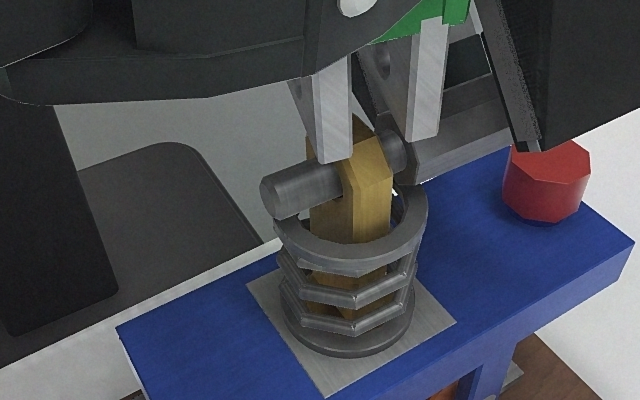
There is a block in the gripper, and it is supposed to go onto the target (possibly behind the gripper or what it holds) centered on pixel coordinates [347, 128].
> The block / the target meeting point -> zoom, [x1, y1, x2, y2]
[240, 0, 470, 230]
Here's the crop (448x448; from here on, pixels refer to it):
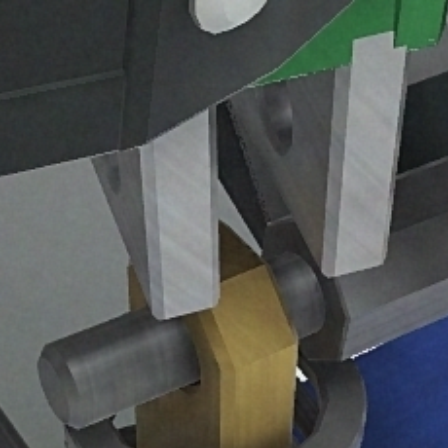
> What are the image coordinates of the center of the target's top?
(209, 251)
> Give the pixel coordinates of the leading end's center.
(222, 192)
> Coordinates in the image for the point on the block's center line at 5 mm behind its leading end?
(221, 147)
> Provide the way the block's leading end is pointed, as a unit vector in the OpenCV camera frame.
[0.05, 0.63, 0.78]
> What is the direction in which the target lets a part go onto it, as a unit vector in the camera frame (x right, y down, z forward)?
[0.01, 0.71, 0.70]
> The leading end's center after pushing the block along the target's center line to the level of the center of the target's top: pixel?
(221, 238)
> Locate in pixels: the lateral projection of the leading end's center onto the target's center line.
(210, 205)
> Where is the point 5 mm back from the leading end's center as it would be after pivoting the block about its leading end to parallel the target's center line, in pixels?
(223, 143)
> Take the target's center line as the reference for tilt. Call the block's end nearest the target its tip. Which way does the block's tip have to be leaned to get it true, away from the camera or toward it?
Toward
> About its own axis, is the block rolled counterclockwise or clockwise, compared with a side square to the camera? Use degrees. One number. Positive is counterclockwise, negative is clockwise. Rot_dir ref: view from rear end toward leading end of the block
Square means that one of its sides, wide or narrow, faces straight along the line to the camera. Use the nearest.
17.6
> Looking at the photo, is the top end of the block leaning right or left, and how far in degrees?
Left, 1.8°
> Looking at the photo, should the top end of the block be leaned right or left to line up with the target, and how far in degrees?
Right, 1.8°
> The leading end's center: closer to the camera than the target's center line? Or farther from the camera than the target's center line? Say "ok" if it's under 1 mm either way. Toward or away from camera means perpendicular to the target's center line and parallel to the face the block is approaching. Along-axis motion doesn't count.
farther
